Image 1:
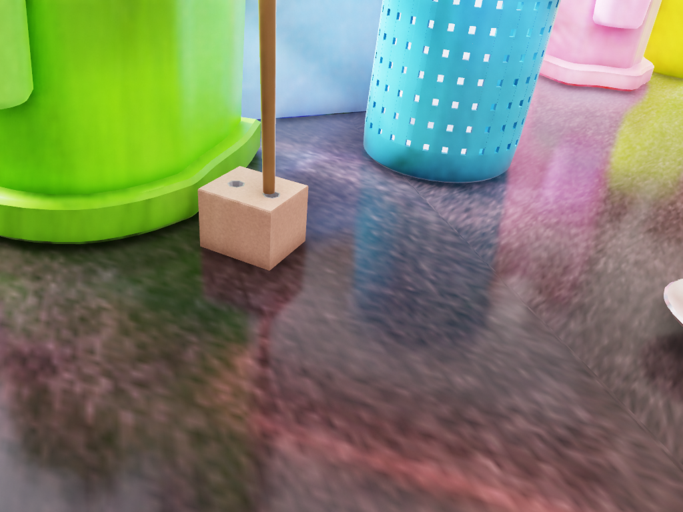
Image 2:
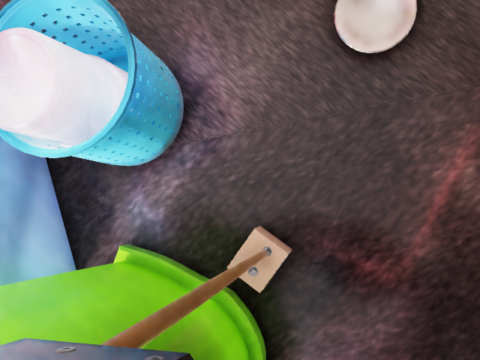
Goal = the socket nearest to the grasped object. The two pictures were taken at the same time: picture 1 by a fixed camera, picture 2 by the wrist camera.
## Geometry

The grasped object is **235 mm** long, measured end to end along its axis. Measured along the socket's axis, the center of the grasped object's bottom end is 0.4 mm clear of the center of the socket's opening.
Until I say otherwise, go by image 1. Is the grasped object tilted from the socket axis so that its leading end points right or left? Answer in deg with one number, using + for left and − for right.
-2
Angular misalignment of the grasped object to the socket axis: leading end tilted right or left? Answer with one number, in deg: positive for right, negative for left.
+2
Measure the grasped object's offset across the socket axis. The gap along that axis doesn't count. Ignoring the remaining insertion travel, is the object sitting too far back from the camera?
Yes.
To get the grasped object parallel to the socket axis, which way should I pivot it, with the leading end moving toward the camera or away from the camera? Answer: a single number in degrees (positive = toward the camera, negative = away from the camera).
-4
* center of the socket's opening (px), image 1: (271, 194)
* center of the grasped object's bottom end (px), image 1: (269, 192)
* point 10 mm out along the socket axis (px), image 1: (272, 169)
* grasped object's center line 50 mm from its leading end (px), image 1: (267, 50)
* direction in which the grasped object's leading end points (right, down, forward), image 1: [-0.05, 0.89, 0.46]
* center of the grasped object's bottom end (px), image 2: (264, 252)
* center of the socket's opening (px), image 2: (266, 251)
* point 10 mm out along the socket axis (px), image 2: (264, 253)
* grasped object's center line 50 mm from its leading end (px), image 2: (244, 265)
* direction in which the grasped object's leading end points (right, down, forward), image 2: [0.26, 0.00, 0.97]
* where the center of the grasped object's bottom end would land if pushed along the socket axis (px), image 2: (264, 252)
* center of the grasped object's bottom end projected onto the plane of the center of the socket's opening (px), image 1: (269, 192)
